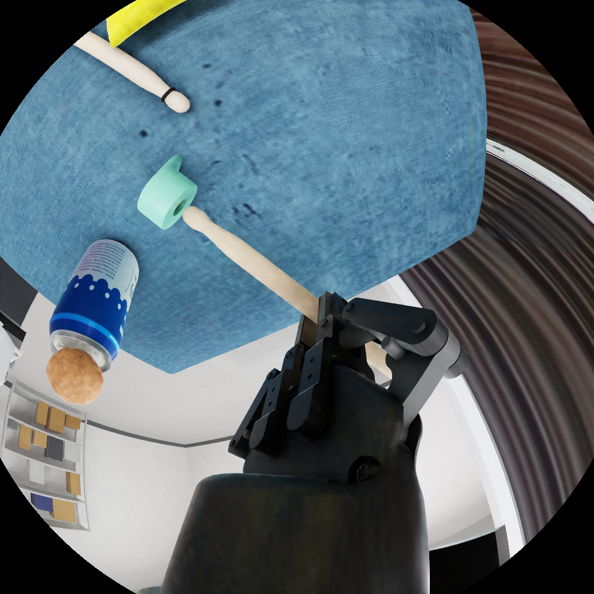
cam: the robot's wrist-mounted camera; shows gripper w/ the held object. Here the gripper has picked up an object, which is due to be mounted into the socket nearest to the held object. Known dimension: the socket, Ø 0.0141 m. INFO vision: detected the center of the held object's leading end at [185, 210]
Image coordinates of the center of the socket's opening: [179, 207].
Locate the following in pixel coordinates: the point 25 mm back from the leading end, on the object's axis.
[211, 230]
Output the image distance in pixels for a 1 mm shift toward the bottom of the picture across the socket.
1.5
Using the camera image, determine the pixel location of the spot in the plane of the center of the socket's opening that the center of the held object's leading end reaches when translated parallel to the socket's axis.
[181, 207]
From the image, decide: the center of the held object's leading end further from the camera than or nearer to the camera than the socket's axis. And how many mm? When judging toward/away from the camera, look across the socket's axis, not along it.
Can't tell exactly from this view: somewhere between 2 mm nearer and 9 mm further. A closer look or another angle would help.
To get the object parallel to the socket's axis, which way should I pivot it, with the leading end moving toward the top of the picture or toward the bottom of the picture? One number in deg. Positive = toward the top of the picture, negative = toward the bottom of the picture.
0
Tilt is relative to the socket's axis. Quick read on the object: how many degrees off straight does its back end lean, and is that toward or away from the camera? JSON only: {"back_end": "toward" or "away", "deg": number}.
{"back_end": "toward", "deg": 8}
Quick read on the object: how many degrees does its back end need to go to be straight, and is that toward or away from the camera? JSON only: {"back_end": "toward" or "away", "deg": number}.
{"back_end": "away", "deg": 8}
